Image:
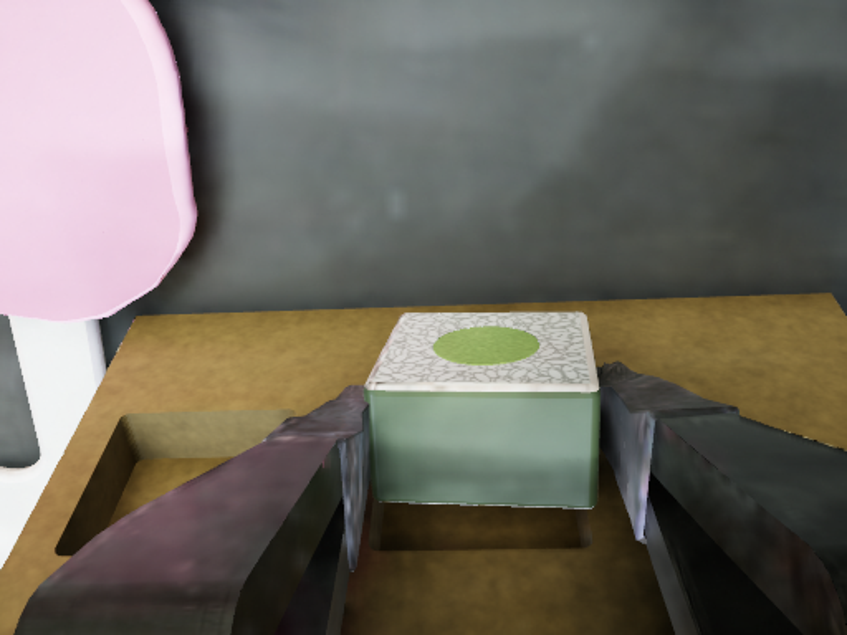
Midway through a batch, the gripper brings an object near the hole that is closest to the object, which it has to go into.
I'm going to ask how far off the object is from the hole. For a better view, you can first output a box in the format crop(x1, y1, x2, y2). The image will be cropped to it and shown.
crop(320, 195, 760, 635)
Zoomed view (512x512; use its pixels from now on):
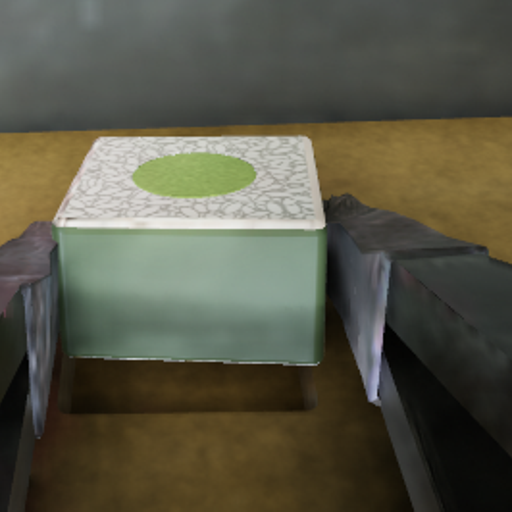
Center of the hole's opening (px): x=183, y=320
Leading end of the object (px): x=197, y=295
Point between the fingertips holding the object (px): x=189, y=222
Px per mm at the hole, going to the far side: 4.4
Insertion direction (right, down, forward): [0.06, 0.82, 0.57]
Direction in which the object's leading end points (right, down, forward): [0.05, 0.92, 0.39]
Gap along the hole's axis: 5.5 mm
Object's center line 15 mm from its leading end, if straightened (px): x=196, y=222
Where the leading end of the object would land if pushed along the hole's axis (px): x=198, y=319
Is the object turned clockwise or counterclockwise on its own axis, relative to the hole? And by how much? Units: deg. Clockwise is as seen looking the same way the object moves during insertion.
5° clockwise
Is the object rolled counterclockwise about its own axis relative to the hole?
No
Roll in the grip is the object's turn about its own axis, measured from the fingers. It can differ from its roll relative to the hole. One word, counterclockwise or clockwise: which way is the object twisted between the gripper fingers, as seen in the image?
clockwise
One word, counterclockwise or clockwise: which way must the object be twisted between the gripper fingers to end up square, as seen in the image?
counterclockwise
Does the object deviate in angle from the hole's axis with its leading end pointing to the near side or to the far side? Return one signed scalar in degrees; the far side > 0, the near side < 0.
-12
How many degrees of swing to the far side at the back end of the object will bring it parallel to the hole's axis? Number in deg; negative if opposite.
-12
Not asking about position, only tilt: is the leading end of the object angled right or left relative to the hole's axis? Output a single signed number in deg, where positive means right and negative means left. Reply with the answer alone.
0
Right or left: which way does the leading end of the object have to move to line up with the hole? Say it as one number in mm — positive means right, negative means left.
-2.4
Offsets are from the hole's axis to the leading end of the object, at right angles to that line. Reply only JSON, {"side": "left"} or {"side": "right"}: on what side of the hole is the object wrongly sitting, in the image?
{"side": "right"}
